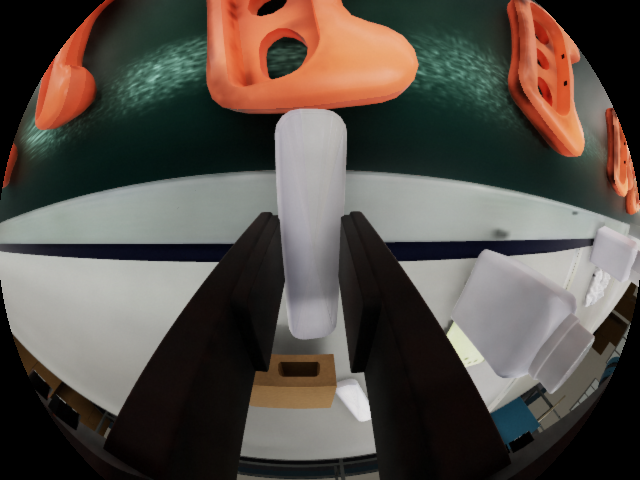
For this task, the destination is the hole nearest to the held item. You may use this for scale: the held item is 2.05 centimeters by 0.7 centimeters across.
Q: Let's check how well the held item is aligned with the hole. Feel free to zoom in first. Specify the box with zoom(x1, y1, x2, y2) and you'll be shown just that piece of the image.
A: zoom(180, 140, 470, 430)
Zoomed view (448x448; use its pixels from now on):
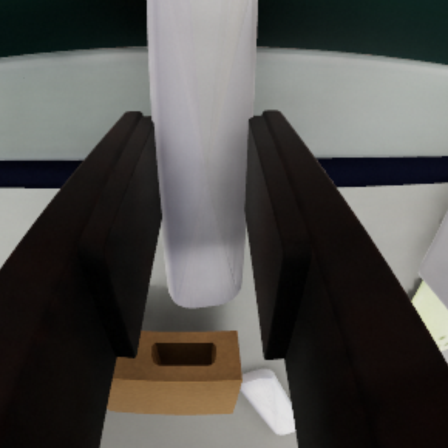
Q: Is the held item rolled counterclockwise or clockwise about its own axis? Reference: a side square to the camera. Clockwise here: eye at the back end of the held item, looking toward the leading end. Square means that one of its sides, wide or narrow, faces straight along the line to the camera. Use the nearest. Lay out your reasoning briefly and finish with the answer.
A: Across its leading end, its midline runs from (180,303) to (230,297)
Square to the camera, that would run from (180,301) to (231,300)
So it's rolled about 8° counterclockwise
Answer: Counterclockwise
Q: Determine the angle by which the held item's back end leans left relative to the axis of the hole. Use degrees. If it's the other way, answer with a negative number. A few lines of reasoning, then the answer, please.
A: Leading end at (205,300)
50 mm back along its center line: (203,141)
If it were straight, that would be at (206,157)
The difference has a component of 1.4 px left
At about 5.02 px/mm, that's 1.4 / 5.02 = 0.3 mm
Its back end leans asin(0.3 / 50) = 0° that way
Answer: 0
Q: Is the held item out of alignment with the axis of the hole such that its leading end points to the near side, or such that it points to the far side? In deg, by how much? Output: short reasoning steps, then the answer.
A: If it were straight, the held item would be seen about 32° from end-on
It's seen about 39° from end-on
Its back end leans 39 - 32 = 7° to the far side, so its leading end points to the near side
Answer: Near side, 7°
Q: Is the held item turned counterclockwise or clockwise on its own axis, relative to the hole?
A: Counterclockwise
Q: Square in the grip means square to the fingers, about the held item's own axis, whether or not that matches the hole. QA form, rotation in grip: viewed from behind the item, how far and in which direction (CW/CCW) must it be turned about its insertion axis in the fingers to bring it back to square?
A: 10° CW
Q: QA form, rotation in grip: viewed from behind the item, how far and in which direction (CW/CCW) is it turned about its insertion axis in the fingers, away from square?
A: 10° CCW
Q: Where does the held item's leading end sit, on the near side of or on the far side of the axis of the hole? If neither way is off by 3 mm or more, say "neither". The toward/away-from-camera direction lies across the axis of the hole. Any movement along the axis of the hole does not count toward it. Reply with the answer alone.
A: Far side
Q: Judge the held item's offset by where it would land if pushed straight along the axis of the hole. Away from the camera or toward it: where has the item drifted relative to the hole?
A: Away from it
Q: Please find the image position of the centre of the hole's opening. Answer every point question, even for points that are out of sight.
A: (183,354)
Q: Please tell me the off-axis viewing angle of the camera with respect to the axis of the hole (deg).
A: 23°
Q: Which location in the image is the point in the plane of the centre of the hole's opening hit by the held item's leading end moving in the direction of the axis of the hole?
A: (205,343)
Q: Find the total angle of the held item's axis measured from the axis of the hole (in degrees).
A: 7°
